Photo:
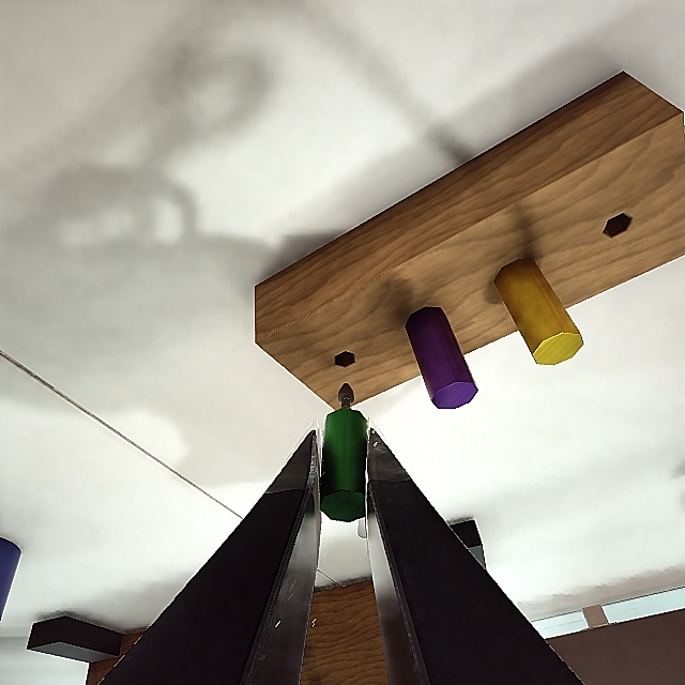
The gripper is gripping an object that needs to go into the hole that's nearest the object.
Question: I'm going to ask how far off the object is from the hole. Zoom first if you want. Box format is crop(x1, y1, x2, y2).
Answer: crop(250, 280, 430, 460)
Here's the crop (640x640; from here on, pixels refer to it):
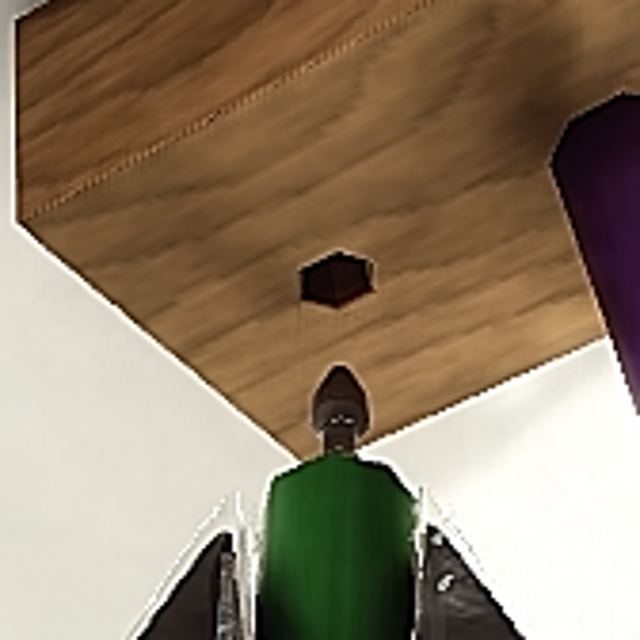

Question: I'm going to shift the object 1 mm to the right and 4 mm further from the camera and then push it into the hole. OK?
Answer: Not yet. That move goes the wrong way. Swing the object's rear end 6° to the right and 14° further from the camera, pivoting on its leading end. Move the object 1 mm to the right and 4 mm nearer to the camera. Then guide it straight in.

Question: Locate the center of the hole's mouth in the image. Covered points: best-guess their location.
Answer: (337,283)

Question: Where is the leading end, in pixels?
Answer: (340,371)

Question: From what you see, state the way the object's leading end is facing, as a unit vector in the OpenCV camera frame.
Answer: [0.01, -0.56, 0.83]

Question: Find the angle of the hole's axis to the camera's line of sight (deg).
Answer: 50°

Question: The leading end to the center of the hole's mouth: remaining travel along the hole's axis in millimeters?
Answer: 6 mm

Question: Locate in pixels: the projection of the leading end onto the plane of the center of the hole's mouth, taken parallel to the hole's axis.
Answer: (330,314)
